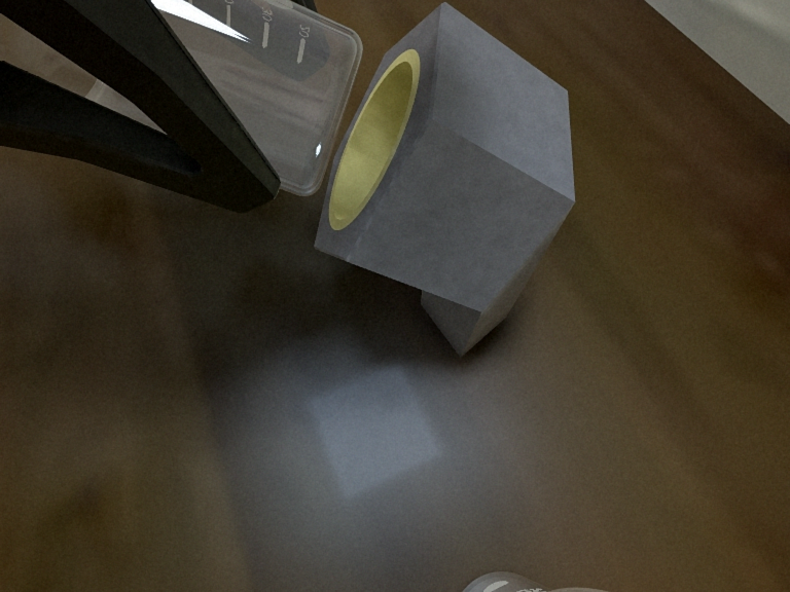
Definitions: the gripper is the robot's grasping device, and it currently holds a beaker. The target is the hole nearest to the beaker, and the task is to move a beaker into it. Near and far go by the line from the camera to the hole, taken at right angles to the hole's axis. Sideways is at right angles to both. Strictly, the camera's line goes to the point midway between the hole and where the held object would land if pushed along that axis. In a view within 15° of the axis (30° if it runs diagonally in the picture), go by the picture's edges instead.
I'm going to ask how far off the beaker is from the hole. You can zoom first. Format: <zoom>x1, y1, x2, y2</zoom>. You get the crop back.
<zoom>140, 20, 440, 320</zoom>
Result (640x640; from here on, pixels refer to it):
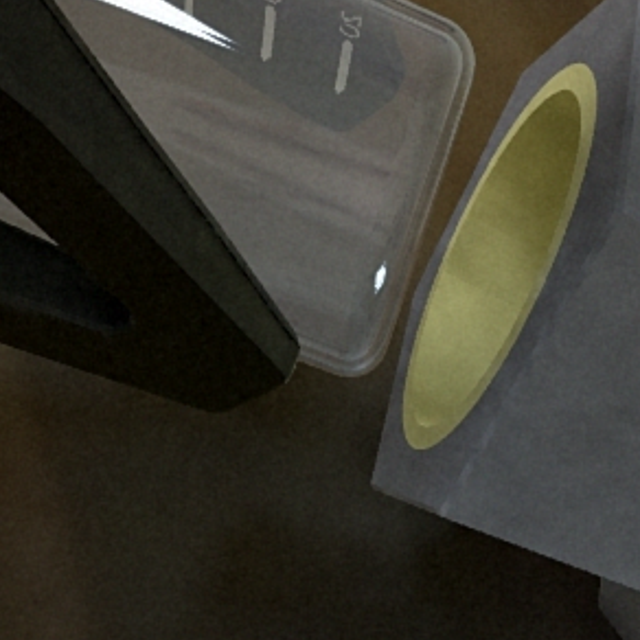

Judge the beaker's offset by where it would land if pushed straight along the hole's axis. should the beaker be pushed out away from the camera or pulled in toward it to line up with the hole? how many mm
pushed out away from the camera, 2.5 mm

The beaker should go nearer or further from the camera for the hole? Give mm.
Further, 2.5 mm.

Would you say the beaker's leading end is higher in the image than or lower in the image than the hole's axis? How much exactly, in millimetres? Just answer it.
1.1 mm higher

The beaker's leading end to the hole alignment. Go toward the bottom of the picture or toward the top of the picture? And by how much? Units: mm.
1.1 mm down

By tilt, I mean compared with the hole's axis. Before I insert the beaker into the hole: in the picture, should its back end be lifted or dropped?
Lifted

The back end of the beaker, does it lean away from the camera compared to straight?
Yes
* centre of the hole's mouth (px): (486, 263)
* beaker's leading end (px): (428, 222)
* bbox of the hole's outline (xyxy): [412, 89, 580, 426]
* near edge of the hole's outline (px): (532, 287)
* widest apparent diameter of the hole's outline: 365 px
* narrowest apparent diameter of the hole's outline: 89 px
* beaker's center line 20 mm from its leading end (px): (261, 154)
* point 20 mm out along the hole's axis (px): (336, 186)
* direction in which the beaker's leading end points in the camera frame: [0.93, 0.30, 0.23]
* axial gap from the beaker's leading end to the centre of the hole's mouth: 9.1 mm
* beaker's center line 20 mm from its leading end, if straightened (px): (264, 137)
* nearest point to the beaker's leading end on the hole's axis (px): (421, 229)
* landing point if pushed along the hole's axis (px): (494, 257)
